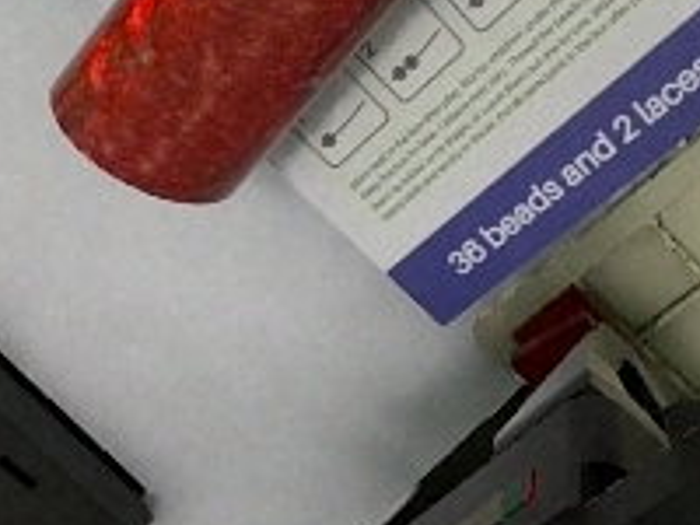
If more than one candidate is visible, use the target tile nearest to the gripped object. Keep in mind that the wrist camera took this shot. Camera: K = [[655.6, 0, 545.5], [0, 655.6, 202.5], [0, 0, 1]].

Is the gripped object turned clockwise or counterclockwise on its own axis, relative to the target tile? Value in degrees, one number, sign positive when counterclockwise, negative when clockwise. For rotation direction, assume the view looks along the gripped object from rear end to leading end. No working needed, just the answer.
-9
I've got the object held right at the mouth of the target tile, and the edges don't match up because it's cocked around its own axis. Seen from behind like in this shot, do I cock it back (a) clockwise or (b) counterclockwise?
b
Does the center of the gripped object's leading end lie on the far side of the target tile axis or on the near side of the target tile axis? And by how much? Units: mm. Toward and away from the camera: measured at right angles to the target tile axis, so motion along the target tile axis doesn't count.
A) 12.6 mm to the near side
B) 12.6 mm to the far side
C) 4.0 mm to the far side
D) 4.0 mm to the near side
D
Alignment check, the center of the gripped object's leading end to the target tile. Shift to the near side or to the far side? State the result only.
Far side
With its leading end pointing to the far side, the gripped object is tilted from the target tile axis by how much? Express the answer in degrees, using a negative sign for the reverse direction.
-2
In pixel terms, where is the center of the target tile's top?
(570, 341)
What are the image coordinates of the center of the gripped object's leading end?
(573, 362)
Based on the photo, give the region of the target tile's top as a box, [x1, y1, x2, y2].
[511, 288, 629, 391]
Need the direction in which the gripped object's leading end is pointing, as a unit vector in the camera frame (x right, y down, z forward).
[0.04, -0.36, 0.93]
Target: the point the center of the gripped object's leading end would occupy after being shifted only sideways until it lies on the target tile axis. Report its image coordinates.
(569, 374)
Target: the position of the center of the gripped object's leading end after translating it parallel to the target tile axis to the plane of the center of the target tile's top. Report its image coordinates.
(573, 329)
